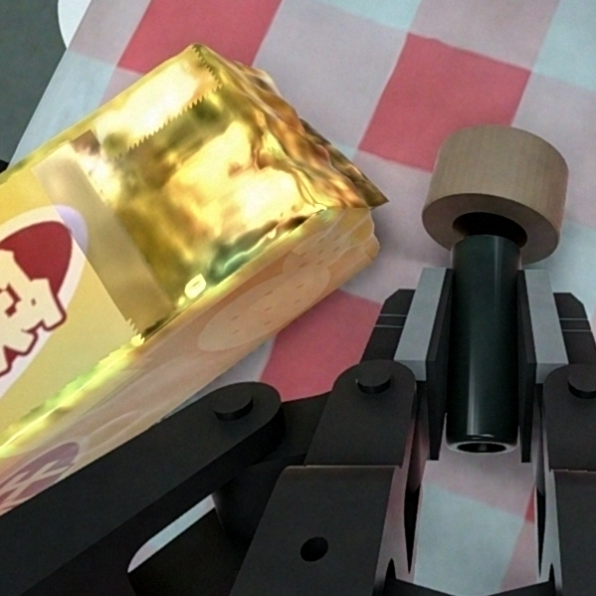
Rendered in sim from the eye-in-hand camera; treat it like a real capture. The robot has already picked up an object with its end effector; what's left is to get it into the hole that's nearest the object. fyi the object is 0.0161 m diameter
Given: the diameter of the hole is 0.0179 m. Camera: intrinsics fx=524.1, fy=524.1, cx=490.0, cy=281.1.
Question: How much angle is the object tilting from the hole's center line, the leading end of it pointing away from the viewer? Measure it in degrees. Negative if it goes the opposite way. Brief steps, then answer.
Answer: If it were straight, the object would be seen about 63° from end-on
It's seen about 58° from end-on
Its rear end leans 63 - 58 = 5° toward the viewer, so its leading end points away from the viewer
=> +5
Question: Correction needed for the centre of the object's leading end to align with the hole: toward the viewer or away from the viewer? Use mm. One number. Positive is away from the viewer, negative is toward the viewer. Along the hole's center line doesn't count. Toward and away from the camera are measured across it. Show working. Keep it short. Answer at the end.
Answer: Leading end at (486, 252), hole at (489, 233)
Gap along the axis ≈ 5.1 mm
Pushed straight in, it lands at (489, 233)
Its miss has a component of 0.4 px away from the viewer
Scale that way ≈ 2.09 px/mm
Offset = 0.4 / 2.09 = 0.2 mm
=> -0.2
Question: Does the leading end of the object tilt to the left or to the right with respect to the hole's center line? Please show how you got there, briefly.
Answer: Leading end at (486, 252)
30 mm back along its center line: (483, 378)
If it were straight, that would be at (459, 378)
The difference has a component of 22.4 px to the right
At about 4.86 px/mm, that's 22.4 / 4.86 = 4.6 mm
Its rear end leans asin(4.6 / 30) = 9° that way, so its leading end points to the left
=> Left
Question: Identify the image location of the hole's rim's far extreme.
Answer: (486, 250)
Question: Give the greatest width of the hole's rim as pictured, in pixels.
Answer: 76
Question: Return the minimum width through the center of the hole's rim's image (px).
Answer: 38
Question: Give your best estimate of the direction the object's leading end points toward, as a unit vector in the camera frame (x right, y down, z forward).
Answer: [0.02, -0.88, 0.48]
